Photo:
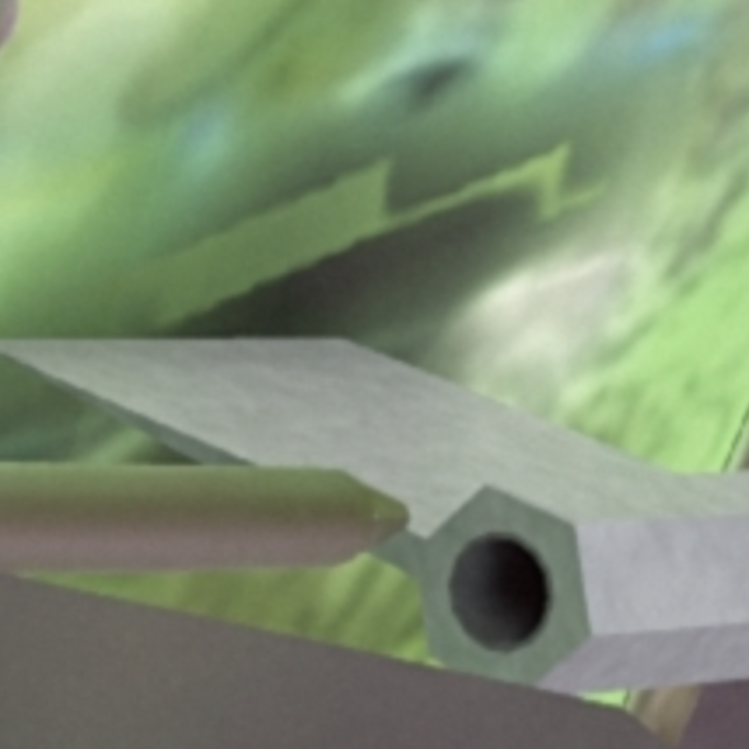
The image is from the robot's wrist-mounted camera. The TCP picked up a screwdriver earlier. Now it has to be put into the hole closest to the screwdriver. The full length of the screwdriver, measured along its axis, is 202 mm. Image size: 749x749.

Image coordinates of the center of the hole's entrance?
[500, 591]
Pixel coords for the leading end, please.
[396, 516]
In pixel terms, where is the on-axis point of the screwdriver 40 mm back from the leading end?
[68, 521]
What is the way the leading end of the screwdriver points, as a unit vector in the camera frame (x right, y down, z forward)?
[0.64, 0.01, 0.77]
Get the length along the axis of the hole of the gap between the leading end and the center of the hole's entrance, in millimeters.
11 mm
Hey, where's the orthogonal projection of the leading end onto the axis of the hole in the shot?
[399, 599]
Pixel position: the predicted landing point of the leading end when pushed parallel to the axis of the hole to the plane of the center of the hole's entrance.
[498, 511]
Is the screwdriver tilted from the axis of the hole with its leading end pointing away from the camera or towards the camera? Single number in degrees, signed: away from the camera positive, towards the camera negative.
+9
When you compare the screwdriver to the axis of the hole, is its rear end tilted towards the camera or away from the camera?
Towards
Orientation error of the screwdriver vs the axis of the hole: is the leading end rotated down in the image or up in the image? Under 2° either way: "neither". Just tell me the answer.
neither
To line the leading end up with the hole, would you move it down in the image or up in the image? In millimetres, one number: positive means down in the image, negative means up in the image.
+5
